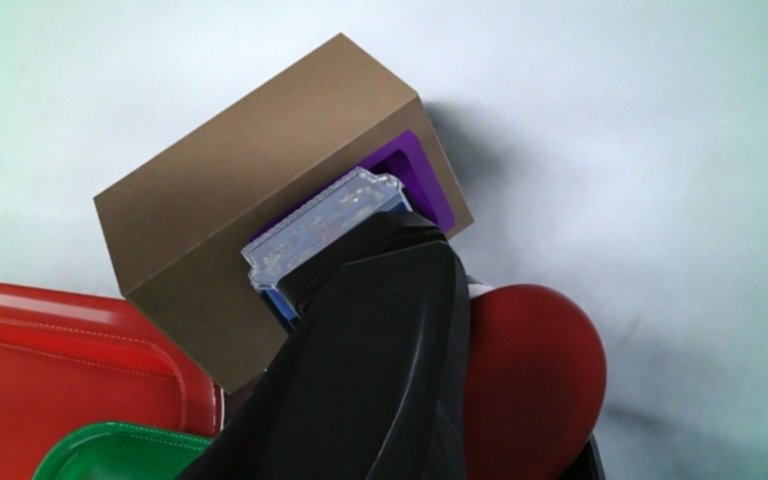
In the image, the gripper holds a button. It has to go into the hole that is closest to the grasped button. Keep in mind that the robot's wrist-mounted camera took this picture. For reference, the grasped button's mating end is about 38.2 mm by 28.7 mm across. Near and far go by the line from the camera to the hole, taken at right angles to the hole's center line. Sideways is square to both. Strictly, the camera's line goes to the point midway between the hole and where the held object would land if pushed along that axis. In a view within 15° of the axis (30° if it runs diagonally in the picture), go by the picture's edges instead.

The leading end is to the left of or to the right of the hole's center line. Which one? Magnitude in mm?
9 mm left
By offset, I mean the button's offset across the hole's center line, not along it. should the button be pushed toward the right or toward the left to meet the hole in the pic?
toward the right
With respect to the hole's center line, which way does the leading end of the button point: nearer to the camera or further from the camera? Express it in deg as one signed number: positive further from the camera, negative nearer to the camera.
+12
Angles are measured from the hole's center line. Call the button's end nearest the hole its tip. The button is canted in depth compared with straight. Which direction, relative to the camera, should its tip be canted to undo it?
Toward the camera
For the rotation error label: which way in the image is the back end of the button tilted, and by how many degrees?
Right, 7°
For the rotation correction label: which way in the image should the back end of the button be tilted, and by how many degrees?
Left, 7°
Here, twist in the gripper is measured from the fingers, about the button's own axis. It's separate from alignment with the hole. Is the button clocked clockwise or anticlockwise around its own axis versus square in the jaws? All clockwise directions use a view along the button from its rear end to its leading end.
clockwise
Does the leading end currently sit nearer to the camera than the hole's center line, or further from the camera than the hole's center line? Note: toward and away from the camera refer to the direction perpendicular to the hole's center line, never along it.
nearer
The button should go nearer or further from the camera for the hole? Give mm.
Further, 8 mm.
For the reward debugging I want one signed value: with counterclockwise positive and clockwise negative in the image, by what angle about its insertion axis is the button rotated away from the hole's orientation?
-2°
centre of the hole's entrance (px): (359, 231)
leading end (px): (330, 253)
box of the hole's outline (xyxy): [265, 145, 441, 310]
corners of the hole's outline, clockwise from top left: (265, 238), (401, 145), (441, 225), (320, 310)
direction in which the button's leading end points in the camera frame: [-0.43, -0.31, 0.85]
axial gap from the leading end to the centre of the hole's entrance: 9 mm
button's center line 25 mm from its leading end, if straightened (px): (376, 317)
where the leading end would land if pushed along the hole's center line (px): (315, 232)
